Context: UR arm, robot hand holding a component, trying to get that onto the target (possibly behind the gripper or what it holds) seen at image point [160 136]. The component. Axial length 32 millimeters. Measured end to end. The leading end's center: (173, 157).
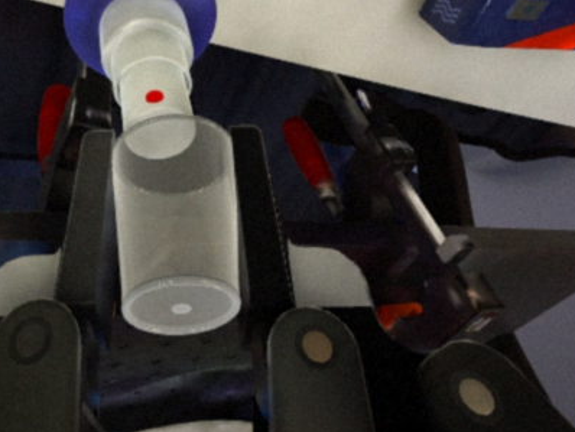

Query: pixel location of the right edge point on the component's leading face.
(235, 151)
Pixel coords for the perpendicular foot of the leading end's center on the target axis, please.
(168, 180)
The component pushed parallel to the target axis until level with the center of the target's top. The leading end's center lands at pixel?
(165, 113)
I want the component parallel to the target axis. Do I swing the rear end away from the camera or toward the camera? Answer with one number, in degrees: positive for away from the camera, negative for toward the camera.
0
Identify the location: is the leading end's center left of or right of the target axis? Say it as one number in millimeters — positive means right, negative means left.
2.1
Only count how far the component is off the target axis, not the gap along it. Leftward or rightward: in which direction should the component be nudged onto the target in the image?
Leftward
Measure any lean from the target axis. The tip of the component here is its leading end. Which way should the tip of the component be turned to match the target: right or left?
Left
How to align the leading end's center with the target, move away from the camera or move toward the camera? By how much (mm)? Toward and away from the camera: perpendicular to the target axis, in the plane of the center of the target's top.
away, 7.0 mm
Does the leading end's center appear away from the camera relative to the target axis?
no
